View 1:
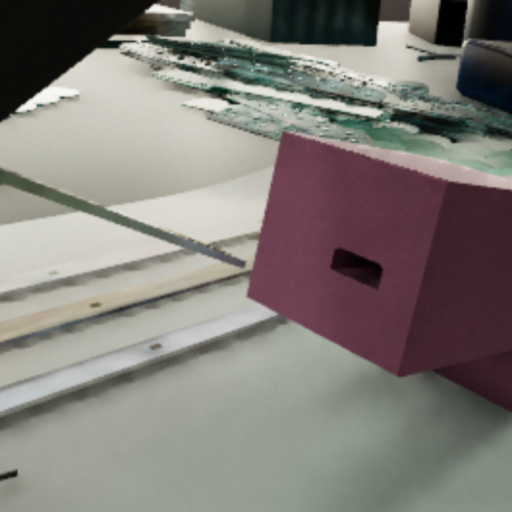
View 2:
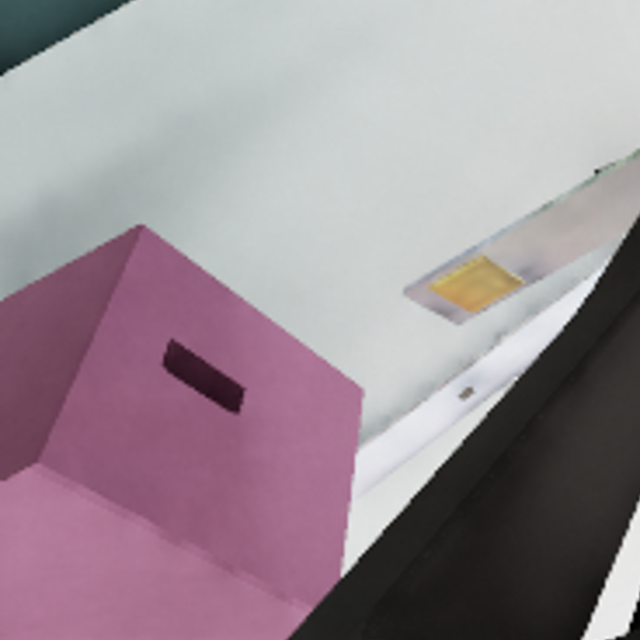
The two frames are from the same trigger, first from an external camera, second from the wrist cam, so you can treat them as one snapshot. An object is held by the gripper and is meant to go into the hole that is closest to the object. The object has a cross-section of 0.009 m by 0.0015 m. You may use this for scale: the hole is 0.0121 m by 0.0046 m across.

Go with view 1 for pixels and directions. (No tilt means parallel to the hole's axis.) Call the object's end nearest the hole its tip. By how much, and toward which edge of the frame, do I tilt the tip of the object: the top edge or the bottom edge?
12° toward the top edge

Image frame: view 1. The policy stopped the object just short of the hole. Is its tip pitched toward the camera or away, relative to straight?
Its tip is pitched away from the camera.

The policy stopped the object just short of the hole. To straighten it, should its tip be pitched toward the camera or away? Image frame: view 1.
Its tip should be pitched toward the camera.

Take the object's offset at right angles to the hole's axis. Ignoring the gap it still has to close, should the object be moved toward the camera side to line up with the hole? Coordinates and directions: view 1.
Yes

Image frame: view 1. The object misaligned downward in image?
No

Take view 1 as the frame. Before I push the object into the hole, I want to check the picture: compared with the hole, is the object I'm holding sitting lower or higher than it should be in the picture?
higher

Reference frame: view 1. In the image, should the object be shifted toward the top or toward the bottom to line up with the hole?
Toward the bottom
